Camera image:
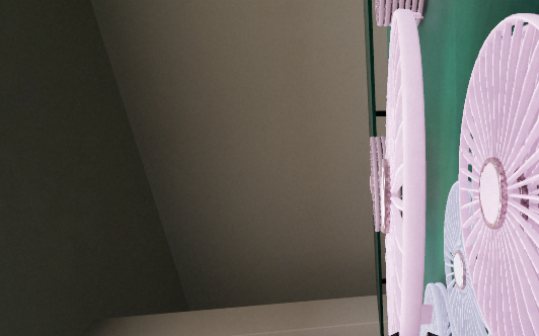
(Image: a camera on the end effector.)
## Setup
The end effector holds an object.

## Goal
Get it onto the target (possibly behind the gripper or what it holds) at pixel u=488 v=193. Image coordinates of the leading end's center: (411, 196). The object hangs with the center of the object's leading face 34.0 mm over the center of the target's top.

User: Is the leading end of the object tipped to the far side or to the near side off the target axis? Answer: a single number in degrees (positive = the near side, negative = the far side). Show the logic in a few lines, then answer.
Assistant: If it were straight, the object would be seen about 83° from end-on
It's seen about 85° from end-on
Its back end leans 85 - 83 = 2° to the far side, so its leading end points to the near side
Final answer: 2
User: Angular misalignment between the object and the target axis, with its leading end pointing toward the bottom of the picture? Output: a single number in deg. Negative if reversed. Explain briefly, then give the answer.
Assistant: Leading end at (411, 196)
10 mm back along its center line: (387, 196)
If it were straight, that would be at (387, 197)
The difference has a component of 1.3 px toward the top of the picture
At about 2.38 px/mm, that's 1.3 / 2.38 = 0.5 mm
Its back end leans asin(0.5 / 10) = 3° that way, so its leading end points toward the bottom of the picture
Final answer: 3
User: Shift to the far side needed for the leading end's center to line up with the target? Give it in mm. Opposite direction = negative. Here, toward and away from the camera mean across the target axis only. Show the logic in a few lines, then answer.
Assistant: Leading end at (411, 196), target at (488, 193)
Gap along the axis ≈ 34.0 mm
Pushed straight on, it lands at (488, 192)
Its miss has a component of 0.0 px to the near side
Scale that way ≈ 0.71 px/mm
Offset = 0.0 / 0.71 = 0.0 mm
Final answer: 0.0
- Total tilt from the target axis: 3 deg
